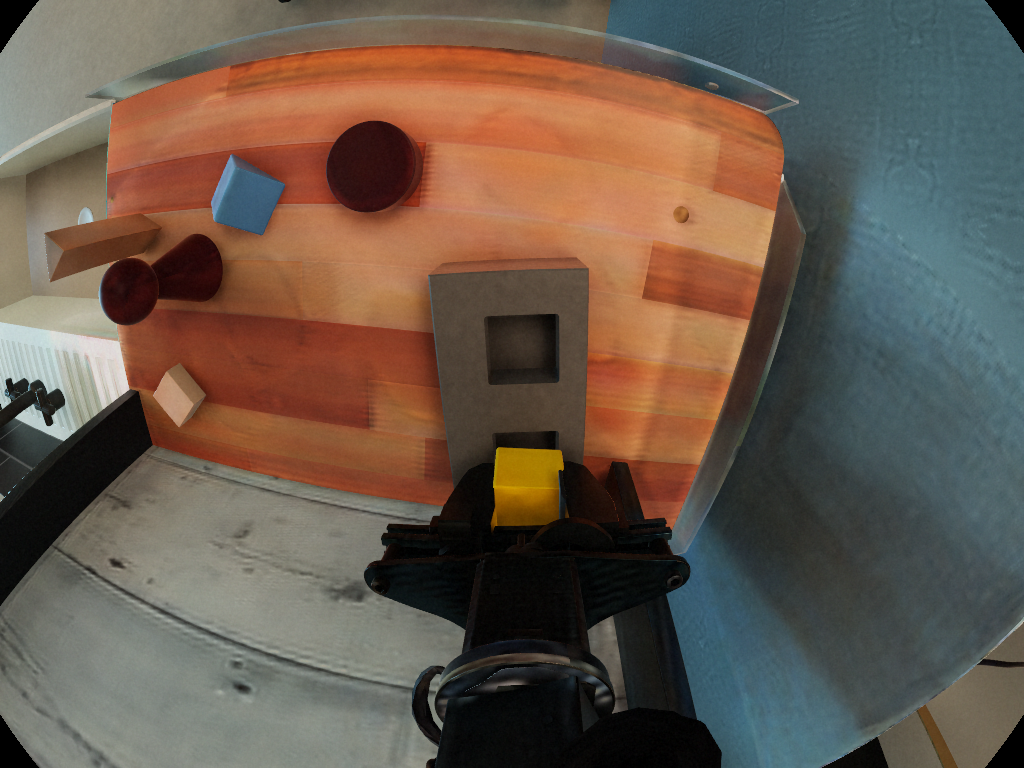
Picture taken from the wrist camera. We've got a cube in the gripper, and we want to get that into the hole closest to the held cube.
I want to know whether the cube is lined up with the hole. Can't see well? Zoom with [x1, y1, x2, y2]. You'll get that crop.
[440, 390, 600, 550]
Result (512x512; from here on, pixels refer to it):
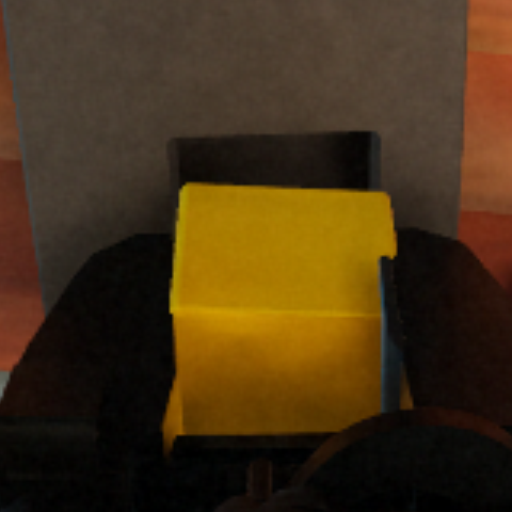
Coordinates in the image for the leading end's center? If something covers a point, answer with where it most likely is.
[279, 268]
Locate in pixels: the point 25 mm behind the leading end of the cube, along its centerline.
[281, 386]
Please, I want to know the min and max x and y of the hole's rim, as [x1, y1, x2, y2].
[166, 130, 380, 306]
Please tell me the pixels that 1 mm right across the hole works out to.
7.1
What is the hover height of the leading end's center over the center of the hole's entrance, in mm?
5 mm
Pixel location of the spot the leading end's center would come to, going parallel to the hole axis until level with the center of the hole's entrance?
[278, 247]
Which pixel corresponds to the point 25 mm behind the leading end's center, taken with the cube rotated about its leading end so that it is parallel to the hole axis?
[282, 385]
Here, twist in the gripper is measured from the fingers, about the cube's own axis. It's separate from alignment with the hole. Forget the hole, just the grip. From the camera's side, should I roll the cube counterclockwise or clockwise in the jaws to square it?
counterclockwise
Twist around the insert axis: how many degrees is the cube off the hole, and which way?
5°, clockwise
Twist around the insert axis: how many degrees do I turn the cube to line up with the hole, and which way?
5°, counterclockwise
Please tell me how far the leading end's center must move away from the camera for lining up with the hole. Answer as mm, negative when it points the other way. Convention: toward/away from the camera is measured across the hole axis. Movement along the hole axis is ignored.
-4
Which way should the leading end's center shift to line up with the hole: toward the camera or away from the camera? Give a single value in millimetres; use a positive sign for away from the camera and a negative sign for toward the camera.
-4
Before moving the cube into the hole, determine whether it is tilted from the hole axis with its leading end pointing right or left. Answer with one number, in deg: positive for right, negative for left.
1
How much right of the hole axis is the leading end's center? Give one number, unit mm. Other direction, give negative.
0
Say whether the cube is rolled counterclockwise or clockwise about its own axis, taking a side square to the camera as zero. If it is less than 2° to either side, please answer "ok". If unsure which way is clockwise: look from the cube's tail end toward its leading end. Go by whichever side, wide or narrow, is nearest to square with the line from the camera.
clockwise
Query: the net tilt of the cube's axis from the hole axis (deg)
1°
